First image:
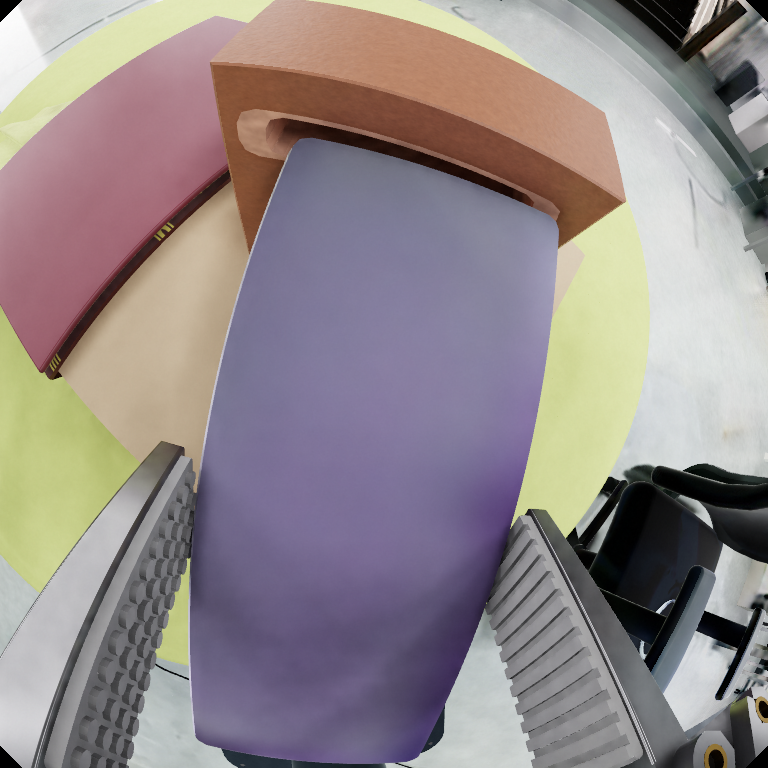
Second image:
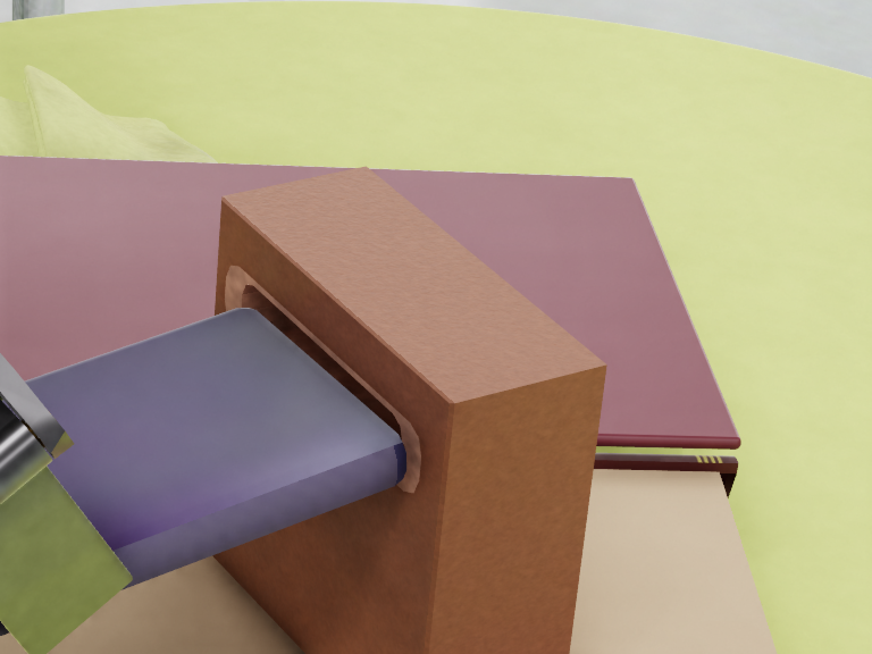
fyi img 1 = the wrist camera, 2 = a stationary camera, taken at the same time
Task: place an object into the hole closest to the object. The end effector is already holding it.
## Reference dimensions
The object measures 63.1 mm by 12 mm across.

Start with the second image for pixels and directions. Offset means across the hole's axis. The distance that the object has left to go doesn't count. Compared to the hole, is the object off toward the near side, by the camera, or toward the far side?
Toward the near side, 6.5 mm.
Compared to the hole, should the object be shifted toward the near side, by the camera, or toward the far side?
Toward the far side, 6.5 mm.
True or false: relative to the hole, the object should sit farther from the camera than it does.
True
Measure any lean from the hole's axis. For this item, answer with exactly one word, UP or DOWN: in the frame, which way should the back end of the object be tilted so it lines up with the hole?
UP
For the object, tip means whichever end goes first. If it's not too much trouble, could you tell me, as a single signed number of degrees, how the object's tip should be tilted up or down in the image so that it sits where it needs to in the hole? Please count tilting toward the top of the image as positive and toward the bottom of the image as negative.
-5.6°
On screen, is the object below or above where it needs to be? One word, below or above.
below
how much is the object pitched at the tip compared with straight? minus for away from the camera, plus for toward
+3.3°
